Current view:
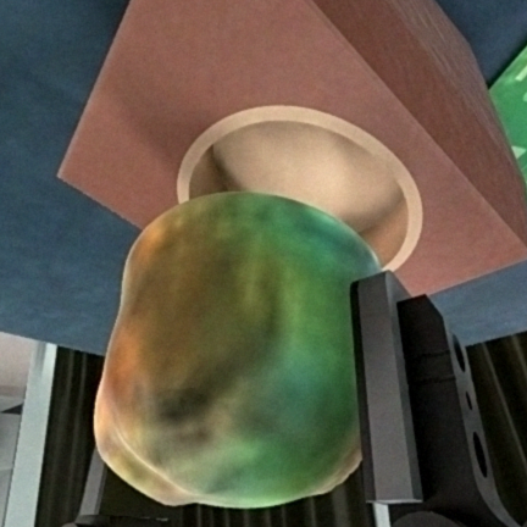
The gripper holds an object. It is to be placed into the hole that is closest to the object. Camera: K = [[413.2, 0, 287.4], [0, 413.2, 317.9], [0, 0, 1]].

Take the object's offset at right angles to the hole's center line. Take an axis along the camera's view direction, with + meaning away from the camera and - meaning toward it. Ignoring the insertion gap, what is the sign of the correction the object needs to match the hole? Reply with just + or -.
+
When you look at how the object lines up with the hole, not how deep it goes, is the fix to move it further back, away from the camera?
Yes
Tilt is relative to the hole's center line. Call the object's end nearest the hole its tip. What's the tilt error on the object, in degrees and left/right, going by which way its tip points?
8° left
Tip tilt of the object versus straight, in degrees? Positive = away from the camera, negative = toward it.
+4°
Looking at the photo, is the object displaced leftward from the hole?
Yes
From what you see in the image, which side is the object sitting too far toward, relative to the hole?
The left
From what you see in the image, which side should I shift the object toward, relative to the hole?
The right
